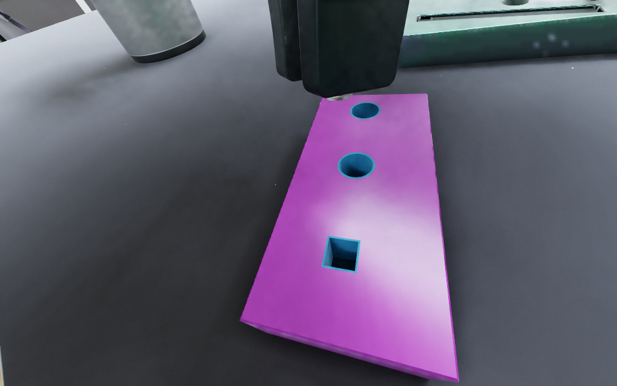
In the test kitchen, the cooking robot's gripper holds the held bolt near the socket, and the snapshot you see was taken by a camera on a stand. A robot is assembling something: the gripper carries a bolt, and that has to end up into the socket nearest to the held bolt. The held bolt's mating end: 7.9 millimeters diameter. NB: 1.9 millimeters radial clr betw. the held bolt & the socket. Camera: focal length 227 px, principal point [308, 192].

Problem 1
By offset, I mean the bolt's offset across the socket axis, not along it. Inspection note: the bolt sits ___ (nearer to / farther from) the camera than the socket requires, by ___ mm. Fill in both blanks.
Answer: Farther from, 2.9 mm
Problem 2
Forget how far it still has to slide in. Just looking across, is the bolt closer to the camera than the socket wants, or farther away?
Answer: farther away
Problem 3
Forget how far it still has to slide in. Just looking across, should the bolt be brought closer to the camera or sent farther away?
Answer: closer
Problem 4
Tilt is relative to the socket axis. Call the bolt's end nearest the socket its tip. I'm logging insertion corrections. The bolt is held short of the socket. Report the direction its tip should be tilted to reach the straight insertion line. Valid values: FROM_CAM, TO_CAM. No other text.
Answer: FROM_CAM
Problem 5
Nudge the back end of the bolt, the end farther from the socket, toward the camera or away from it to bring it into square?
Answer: Toward the camera
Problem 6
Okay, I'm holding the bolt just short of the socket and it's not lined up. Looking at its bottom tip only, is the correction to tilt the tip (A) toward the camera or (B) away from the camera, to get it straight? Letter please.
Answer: B
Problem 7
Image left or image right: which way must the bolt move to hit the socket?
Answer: Image right
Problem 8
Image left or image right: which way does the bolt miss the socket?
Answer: Image left
